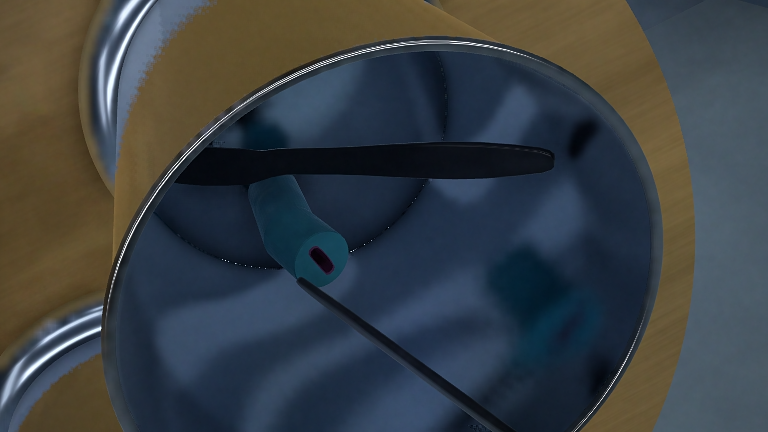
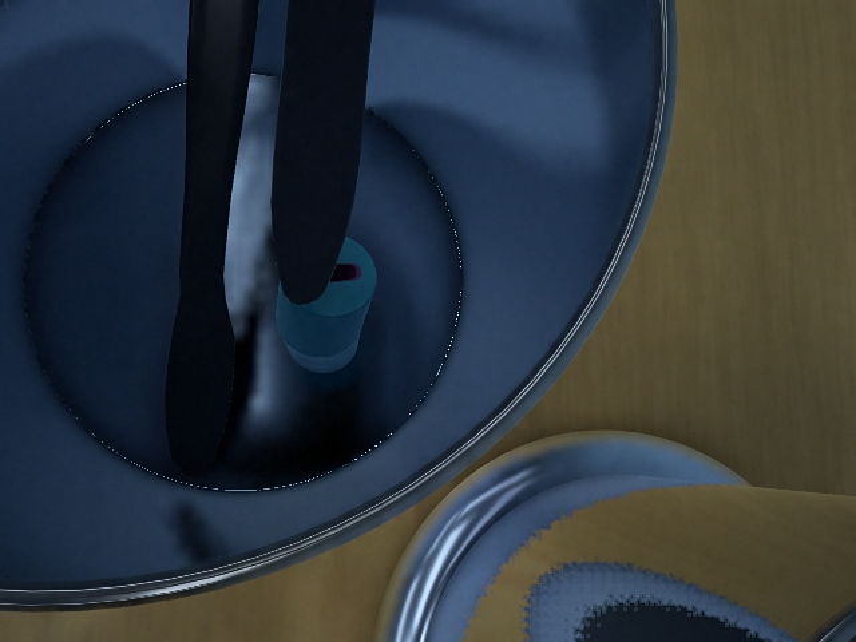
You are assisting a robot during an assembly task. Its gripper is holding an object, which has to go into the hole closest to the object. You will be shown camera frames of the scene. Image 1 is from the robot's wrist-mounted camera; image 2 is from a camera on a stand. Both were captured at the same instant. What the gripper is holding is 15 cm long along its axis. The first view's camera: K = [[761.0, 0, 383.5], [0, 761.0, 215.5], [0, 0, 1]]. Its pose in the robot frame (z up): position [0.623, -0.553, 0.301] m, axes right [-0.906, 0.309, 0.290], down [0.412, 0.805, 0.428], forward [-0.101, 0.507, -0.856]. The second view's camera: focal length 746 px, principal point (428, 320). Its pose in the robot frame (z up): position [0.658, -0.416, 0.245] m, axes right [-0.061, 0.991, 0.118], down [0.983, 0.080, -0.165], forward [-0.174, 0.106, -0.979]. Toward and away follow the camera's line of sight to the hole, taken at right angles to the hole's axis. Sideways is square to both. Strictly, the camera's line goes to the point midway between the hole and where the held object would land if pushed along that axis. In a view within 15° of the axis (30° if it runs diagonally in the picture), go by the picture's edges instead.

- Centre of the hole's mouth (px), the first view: (322, 260)
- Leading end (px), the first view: (301, 282)
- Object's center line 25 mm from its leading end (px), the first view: (346, 315)
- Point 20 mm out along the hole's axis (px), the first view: (354, 287)
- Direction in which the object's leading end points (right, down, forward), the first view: [-0.59, -0.31, 0.74]
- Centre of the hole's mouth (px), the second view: (329, 273)
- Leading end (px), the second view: (303, 298)
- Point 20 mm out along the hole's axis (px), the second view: (341, 222)
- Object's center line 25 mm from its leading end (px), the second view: (310, 221)
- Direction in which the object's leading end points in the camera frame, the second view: [-0.19, 0.48, 0.86]
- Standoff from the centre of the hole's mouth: 10 mm
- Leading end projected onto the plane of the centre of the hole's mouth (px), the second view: (299, 320)
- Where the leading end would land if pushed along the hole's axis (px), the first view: (286, 268)

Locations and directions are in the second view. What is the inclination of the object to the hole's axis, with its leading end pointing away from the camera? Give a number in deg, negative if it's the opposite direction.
-3

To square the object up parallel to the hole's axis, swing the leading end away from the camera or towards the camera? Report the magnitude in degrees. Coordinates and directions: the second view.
3° away

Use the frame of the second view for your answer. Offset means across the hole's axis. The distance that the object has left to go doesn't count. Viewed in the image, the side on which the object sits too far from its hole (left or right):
Left

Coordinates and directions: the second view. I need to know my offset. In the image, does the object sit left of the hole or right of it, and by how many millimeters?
Left of it, 4 mm

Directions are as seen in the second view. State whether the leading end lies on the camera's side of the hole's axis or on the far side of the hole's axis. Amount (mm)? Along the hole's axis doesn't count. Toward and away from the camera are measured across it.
12 mm to the camera's side

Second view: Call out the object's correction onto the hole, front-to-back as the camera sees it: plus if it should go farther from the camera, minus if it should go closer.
+12 mm

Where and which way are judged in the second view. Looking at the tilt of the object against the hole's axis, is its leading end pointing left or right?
Right

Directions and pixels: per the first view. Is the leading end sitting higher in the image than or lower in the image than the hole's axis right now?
Lower
